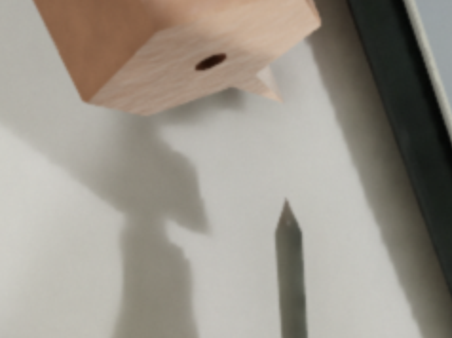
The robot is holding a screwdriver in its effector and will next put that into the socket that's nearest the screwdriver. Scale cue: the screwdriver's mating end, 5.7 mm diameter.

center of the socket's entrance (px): [210, 62]
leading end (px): [286, 197]
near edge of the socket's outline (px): [208, 57]
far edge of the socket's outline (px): [213, 67]
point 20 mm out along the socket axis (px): [256, 167]
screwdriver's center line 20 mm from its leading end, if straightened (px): [325, 289]
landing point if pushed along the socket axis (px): [227, 59]

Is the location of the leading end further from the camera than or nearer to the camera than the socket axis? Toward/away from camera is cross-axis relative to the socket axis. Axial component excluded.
further

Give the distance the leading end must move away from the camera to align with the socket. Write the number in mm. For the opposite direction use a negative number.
-2

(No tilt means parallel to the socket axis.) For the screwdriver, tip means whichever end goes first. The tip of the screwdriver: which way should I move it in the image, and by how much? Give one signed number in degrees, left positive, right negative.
20.6°

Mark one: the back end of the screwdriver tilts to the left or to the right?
left
